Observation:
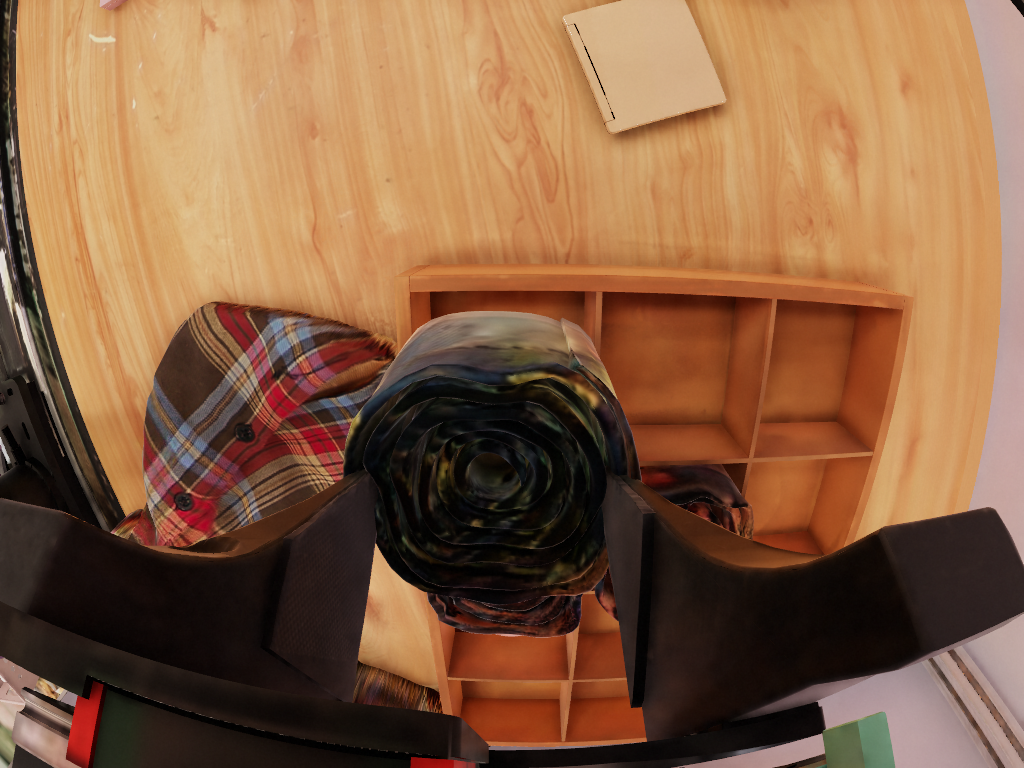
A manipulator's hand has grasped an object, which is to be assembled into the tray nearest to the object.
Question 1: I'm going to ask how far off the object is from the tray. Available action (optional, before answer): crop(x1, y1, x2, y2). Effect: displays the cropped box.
crop(270, 210, 650, 590)
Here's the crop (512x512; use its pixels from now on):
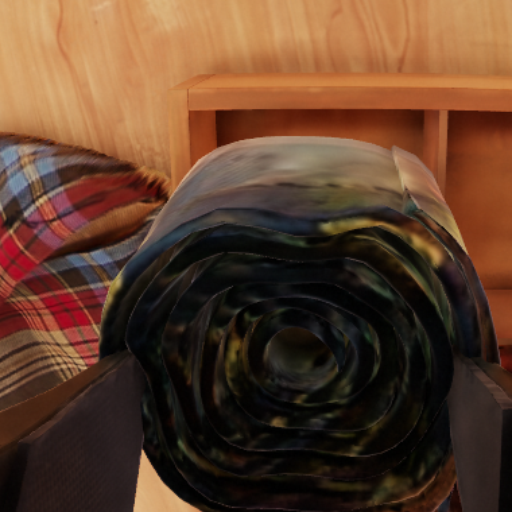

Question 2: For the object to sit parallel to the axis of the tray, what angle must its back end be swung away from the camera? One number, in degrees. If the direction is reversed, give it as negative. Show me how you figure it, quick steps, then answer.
Leading end at (309, 270)
50 mm back along its center line: (301, 366)
If it were straight, that would be at (297, 355)
The difference has a component of 10.8 px away from the camera
At about 3.93 px/mm, that's 10.8 / 3.93 = 2.7 mm
Its back end leans asin(2.7 / 50) = 3° that way, so its leading end points toward the camera
Answer: -3

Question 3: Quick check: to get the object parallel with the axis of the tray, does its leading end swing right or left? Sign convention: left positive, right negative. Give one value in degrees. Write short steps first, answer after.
Leading end at (309, 270)
50 mm back along its center line: (301, 366)
If it were straight, that would be at (297, 355)
The difference has a component of 5.5 px right
At about 4.56 px/mm, that's 5.5 / 4.56 = 1.2 mm
Its back end leans asin(1.2 / 50) = 1° that way, so its leading end points left
Answer: -1
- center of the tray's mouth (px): (314, 230)
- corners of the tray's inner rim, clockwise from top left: (187, 109), (440, 108), (429, 340), (203, 337)
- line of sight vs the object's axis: 25 degrees
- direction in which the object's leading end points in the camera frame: [0.01, -0.38, 0.93]
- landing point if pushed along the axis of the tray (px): (315, 232)
